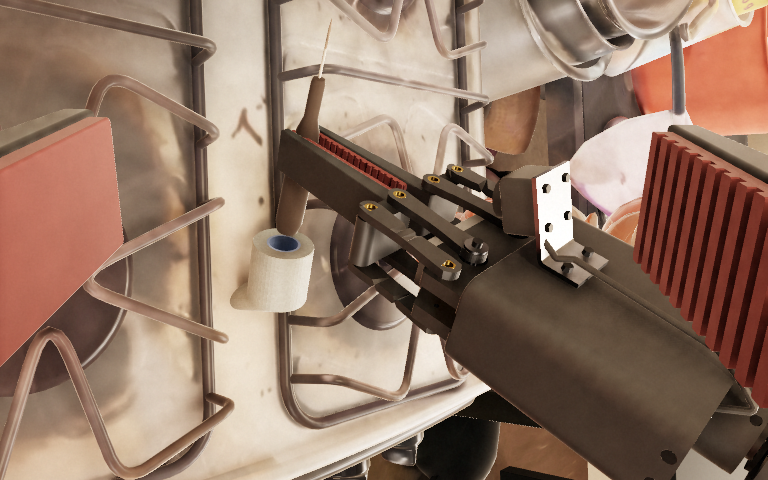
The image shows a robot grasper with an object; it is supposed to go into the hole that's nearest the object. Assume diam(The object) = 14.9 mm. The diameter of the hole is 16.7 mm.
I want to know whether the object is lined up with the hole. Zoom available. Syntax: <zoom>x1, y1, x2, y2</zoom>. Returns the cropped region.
<zoom>230, 170, 350, 290</zoom>
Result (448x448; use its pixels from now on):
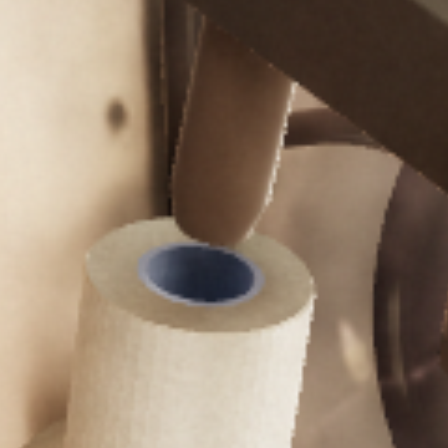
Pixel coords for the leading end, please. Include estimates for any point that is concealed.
[212, 226]
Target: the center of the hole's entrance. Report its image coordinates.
[200, 273]
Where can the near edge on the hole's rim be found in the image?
[196, 301]
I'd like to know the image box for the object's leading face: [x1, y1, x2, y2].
[171, 202, 251, 251]
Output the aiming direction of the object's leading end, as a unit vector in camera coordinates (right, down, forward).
[-0.25, 0.78, 0.57]
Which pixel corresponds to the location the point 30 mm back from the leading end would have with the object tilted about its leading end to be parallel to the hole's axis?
[236, 48]
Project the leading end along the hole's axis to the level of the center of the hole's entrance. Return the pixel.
[204, 282]
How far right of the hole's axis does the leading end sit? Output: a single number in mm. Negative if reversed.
+1
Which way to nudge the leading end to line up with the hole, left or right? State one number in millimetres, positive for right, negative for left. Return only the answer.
-1
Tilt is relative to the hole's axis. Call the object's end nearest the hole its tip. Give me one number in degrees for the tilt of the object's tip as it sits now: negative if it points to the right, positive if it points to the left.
+3°
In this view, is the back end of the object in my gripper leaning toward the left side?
No
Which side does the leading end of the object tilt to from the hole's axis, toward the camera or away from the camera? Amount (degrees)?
Away, 7 deg
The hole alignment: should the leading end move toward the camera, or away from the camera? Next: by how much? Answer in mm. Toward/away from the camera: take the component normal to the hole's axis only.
Away, 2 mm
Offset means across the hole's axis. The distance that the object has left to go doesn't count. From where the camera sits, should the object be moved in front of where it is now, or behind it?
behind
